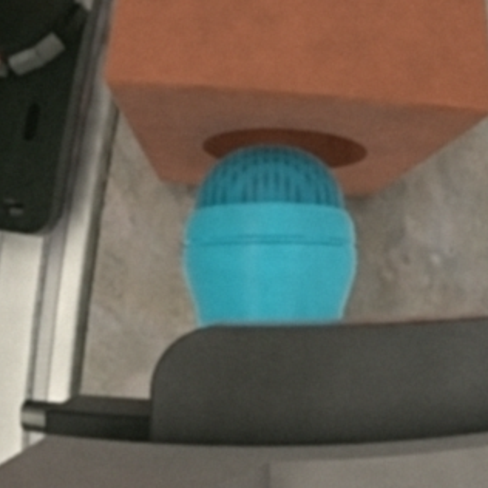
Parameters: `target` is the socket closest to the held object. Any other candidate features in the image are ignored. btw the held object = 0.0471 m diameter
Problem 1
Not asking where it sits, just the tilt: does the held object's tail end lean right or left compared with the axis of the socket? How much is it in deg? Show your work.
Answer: Leading end at (269, 148)
30 mm back along its center line: (269, 254)
If it were straight, that would be at (263, 254)
The difference has a component of 6.0 px right
At about 3.64 px/mm, that's 6.0 / 3.64 = 1.6 mm
Its tail end leans asin(1.6 / 30) = 3° that way, so its leading end points left
Final answer: 3° right
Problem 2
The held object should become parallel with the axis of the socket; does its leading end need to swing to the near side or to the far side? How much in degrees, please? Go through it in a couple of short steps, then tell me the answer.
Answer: If it were straight, the held object would be seen about 75° from end-on
It's seen about 75° from end-on
Its tail end leans 75 - 75 = 0°
Final answer: 0°
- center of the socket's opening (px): (284, 152)
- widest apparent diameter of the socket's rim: 166 px
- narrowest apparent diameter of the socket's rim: 41 px
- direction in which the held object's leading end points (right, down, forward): [0.00, -0.98, 0.22]
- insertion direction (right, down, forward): [0.06, -0.97, 0.22]
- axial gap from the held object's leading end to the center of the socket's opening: 0.3 mm
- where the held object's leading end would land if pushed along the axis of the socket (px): (269, 147)
